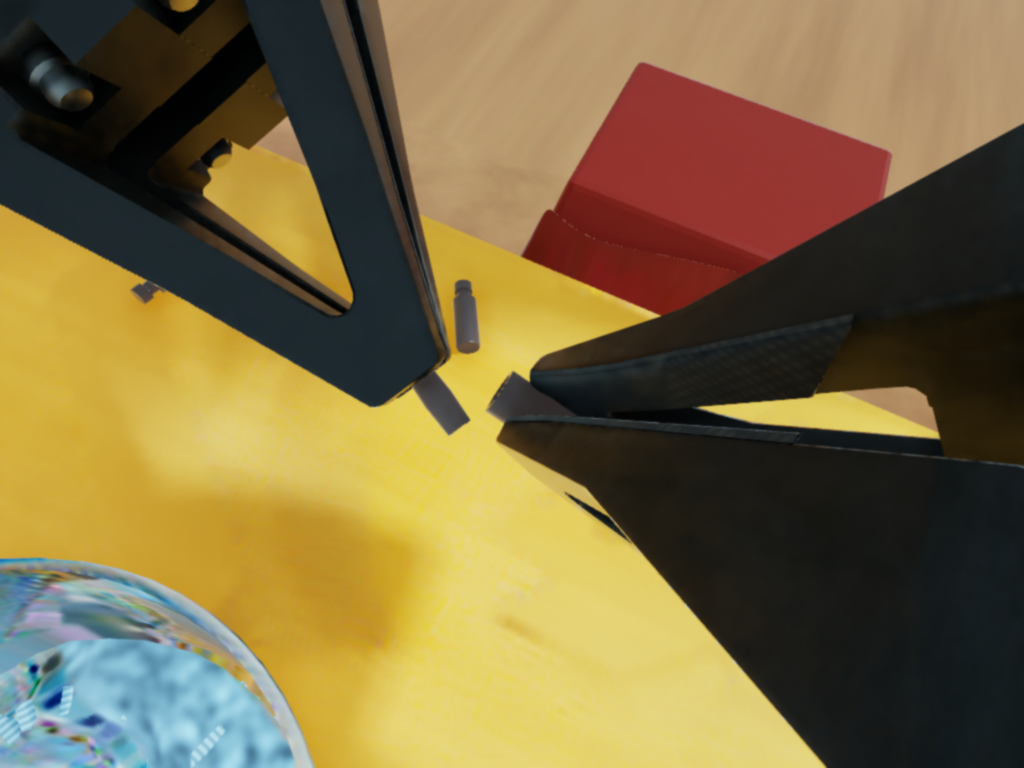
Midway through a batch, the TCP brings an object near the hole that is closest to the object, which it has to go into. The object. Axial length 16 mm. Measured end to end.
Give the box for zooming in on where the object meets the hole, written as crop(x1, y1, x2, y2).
crop(360, 360, 530, 530)
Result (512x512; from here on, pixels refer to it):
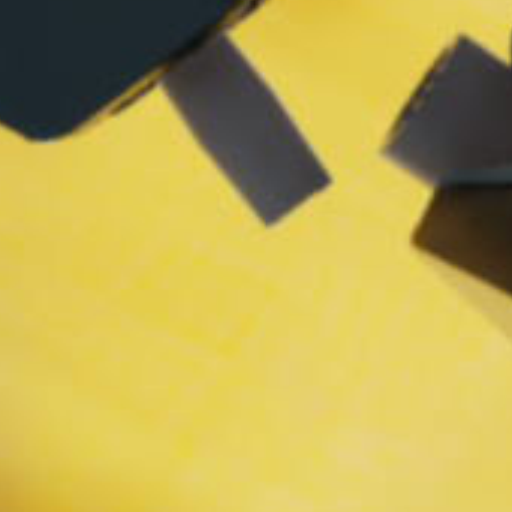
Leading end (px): x=301, y=205
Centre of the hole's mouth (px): x=418, y=92
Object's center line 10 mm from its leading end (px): x=194, y=61
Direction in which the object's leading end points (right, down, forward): [0.60, 0.80, -0.05]
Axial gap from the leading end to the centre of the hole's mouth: 2.1 mm
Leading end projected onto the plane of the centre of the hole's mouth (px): x=332, y=226
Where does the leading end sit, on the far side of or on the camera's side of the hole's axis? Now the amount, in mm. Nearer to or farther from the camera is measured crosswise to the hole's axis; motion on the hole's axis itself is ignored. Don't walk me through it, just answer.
1.7 mm to the camera's side
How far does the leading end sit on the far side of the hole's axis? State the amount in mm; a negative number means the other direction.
-1.7
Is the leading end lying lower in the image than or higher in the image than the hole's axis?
Lower
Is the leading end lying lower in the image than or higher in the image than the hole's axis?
Lower
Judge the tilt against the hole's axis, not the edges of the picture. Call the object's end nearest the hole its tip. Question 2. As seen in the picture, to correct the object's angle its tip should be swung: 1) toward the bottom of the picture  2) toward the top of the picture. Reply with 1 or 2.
2
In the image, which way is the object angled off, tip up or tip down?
Tip down
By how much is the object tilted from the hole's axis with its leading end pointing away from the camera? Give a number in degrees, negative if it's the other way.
-6
